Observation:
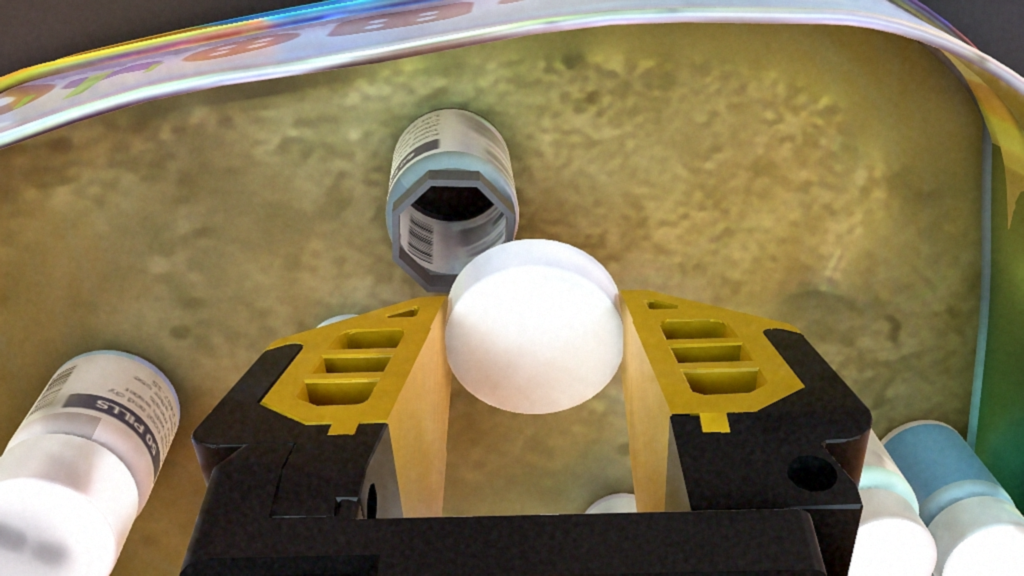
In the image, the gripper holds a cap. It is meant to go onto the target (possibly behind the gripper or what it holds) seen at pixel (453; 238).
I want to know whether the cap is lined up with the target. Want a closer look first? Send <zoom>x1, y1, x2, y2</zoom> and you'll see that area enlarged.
<zoom>370, 0, 850, 480</zoom>
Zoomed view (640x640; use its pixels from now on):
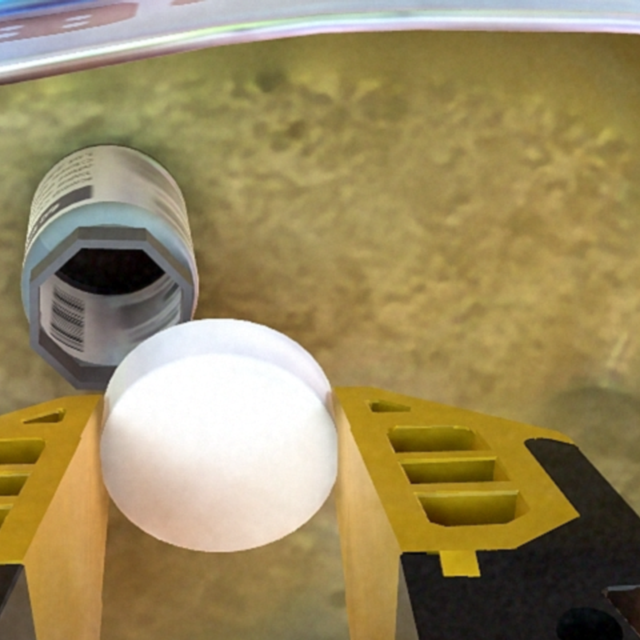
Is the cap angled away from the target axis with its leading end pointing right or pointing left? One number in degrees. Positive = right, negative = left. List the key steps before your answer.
Leading end at [218, 416]
10 mm back along its center line: [219, 458]
If it were straight, that would be at [224, 448]
The difference has a component of 5.8 px left
At about 7.33 px/mm, that's 5.8 / 7.33 = 0.8 mm
Its tail end leans asin(0.8 / 10) = 5° that way, so its leading end points right
=> +5
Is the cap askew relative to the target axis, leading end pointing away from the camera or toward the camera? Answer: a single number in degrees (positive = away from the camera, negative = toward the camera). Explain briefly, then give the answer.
Leading end at [218, 416]
10 mm back along its center line: [219, 458]
If it were straight, that would be at [224, 448]
The difference has a component of 9.4 px away from the camera
At about 6.51 px/mm, that's 9.4 / 6.51 = 1.4 mm
Its tail end leans asin(1.4 / 10) = 8° that way, so its leading end points toward the camera
=> -8
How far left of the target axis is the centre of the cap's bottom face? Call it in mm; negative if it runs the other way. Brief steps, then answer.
Leading end at [218, 416], target at [110, 317]
Gap along the axis ≈ 30.0 mm
Pushed straight on, it lands at [204, 335]
Its miss has a component of 91.2 px right
Scale that way ≈ 6.23 px/mm
Offset = 91.2 / 6.23 = 14.6 mm
=> -14.6
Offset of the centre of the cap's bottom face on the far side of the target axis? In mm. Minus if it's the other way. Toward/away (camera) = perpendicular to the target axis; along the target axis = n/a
+4.8
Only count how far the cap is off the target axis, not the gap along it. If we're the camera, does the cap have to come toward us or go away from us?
toward us
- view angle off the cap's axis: 35°
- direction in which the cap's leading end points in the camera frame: [0.01, -0.55, 0.84]
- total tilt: 9°
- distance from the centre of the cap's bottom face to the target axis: 15.4 mm
